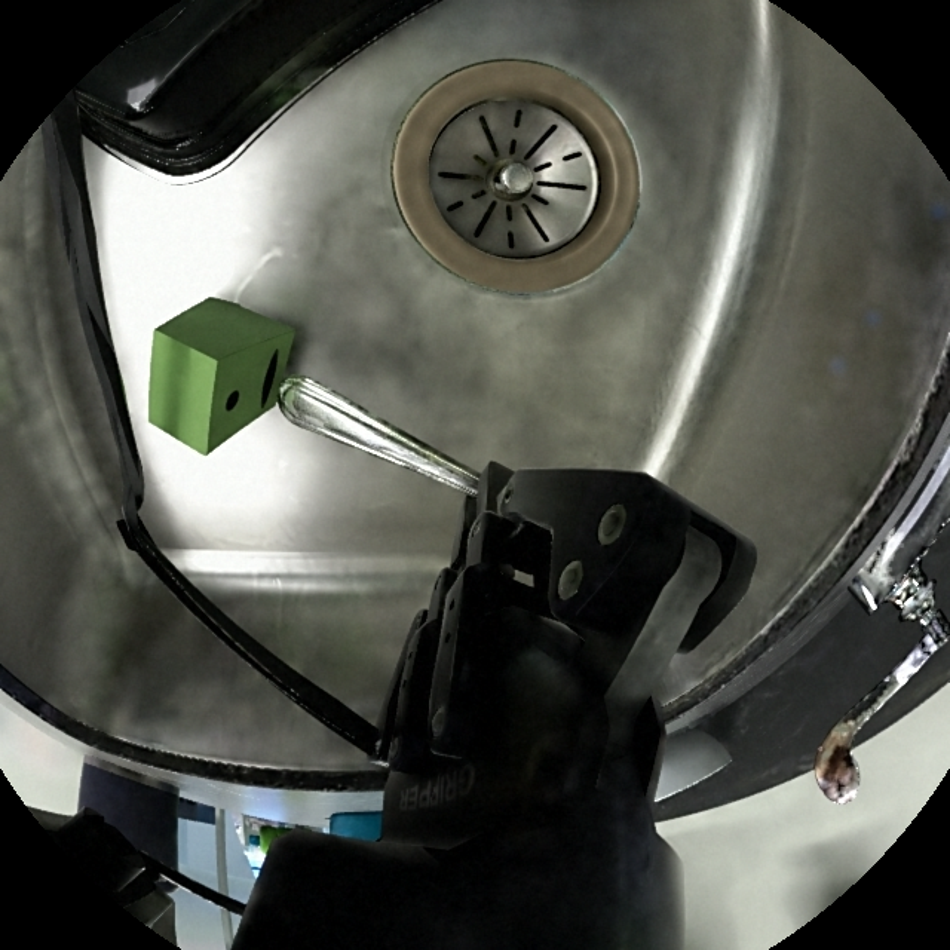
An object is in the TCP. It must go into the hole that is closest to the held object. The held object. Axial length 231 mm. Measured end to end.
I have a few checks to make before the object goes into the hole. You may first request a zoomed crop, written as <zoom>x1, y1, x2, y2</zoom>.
<zoom>160, 280, 420, 540</zoom>
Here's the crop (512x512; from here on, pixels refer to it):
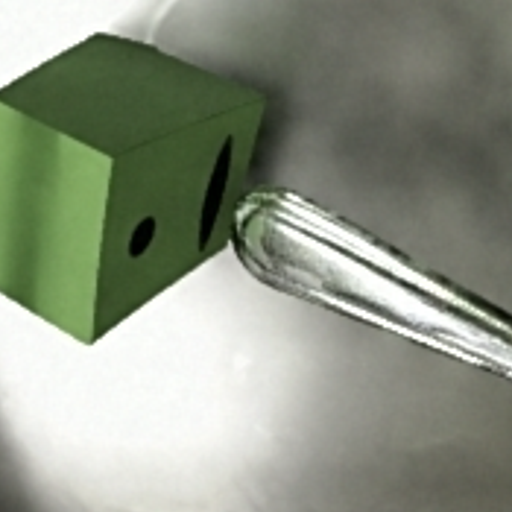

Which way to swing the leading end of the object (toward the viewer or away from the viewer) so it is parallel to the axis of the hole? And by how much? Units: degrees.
0.1° away

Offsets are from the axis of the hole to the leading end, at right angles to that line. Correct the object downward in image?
No
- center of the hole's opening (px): (214, 195)
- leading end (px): (232, 214)
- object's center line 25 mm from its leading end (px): (333, 264)
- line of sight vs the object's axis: 67.0°
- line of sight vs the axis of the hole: 65.0°
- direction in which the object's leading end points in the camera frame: [-0.89, -0.43, -0.15]
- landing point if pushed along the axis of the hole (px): (210, 203)
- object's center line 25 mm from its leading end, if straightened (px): (334, 264)
